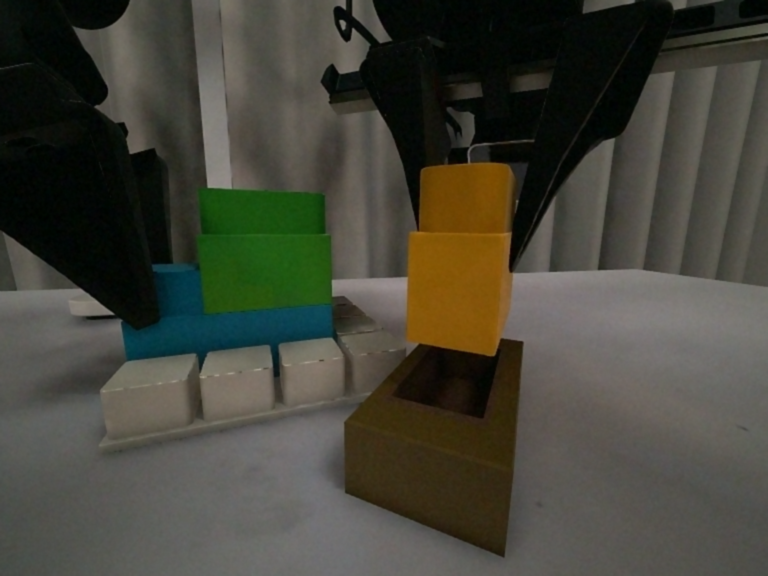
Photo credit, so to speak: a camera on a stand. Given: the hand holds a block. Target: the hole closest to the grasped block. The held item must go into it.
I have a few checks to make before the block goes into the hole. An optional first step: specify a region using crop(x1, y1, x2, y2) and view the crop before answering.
crop(290, 140, 660, 510)
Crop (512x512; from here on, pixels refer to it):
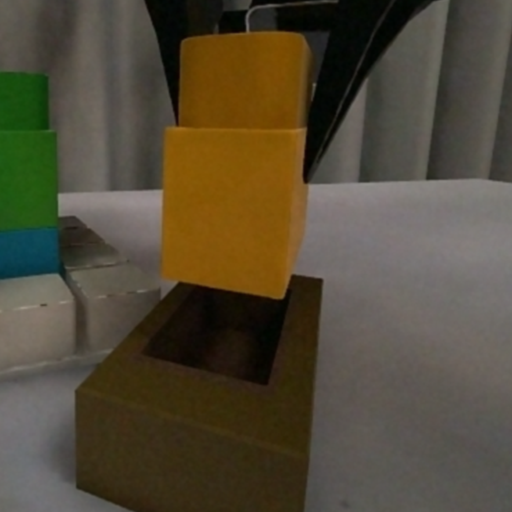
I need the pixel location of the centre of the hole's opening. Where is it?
[228, 316]
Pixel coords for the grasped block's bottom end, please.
[243, 253]
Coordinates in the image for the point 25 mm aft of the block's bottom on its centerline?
[249, 169]
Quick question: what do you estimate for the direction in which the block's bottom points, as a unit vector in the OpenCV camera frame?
[-0.01, 0.98, 0.20]
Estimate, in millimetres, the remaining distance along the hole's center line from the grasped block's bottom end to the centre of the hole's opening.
19.3 mm
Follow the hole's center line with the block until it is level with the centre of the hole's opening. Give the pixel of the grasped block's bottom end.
[239, 314]
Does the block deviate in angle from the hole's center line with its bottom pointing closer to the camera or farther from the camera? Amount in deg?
0°
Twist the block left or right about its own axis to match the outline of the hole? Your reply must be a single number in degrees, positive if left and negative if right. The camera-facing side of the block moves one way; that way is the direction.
-1
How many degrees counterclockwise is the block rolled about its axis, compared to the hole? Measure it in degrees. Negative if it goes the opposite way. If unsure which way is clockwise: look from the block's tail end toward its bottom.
-1
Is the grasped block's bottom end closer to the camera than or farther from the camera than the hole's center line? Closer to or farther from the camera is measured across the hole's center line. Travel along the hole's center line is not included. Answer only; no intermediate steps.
Farther
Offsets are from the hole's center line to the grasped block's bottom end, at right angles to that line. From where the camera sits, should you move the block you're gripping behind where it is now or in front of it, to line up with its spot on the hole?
In front
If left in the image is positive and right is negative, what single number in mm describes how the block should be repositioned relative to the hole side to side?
+3.3 mm
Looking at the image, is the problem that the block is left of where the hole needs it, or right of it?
It's right of it.
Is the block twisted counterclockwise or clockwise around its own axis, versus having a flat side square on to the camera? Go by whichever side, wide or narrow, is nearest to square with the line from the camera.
Clockwise
